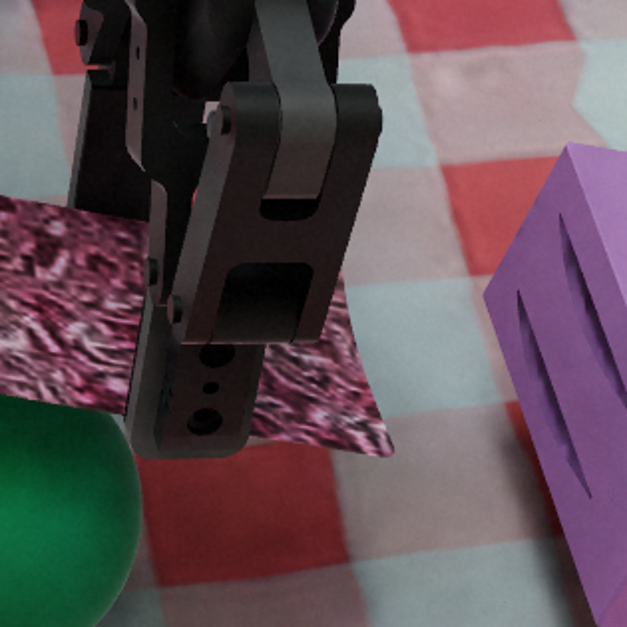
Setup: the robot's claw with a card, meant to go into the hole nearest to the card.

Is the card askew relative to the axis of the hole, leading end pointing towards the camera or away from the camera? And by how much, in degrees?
Towards, 1°

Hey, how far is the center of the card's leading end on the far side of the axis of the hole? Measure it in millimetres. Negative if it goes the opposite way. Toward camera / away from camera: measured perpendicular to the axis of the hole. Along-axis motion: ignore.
-2.9

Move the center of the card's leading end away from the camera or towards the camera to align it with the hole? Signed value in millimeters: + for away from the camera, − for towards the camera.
2.9
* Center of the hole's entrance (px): [547, 401]
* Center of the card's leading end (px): [365, 362]
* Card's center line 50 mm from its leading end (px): [124, 320]
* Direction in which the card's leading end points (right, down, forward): [0.87, 0.14, 0.47]
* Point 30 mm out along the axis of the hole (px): [412, 381]
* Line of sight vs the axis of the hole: 63°
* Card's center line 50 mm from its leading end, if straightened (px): [125, 326]
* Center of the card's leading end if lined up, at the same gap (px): [357, 373]
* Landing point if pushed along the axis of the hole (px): [556, 390]
